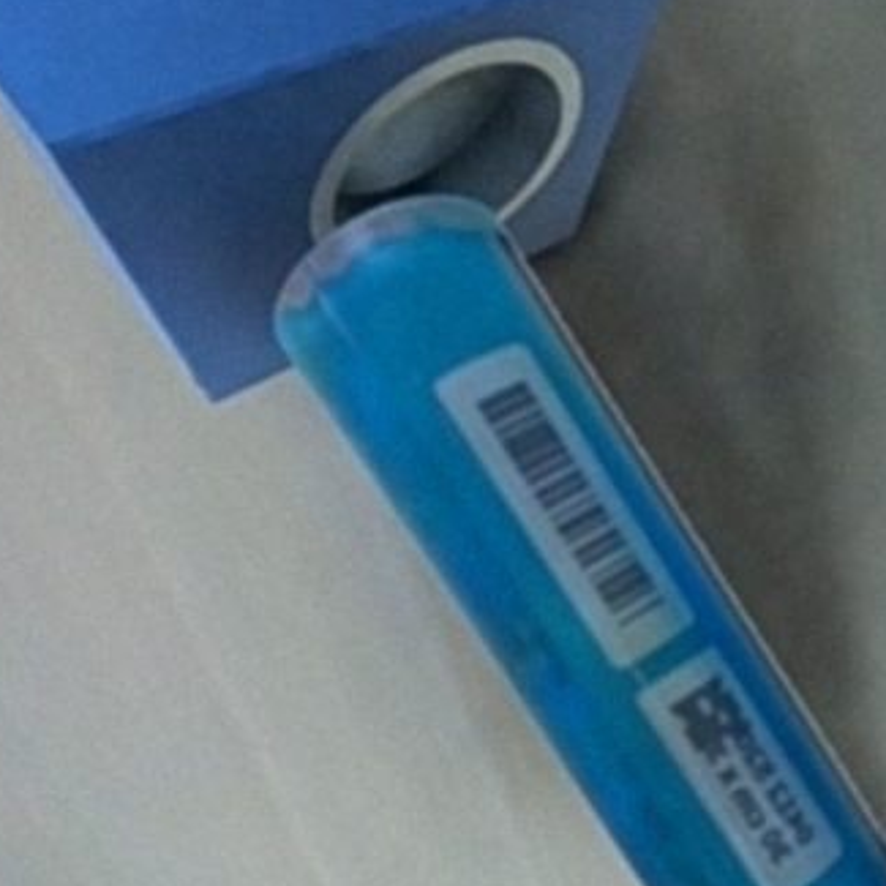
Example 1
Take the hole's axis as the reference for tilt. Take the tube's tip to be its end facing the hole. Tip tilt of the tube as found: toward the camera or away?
As found, the tip is tilted 5° away from the camera.
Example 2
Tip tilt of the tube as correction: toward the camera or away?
As correction, the tip should be tilted 5° toward the camera.
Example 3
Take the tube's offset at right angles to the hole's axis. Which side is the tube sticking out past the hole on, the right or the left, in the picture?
left
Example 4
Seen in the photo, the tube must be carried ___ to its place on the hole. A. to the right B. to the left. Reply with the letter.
A
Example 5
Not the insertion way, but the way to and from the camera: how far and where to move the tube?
4.9 mm farther from the camera
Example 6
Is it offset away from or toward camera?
Toward
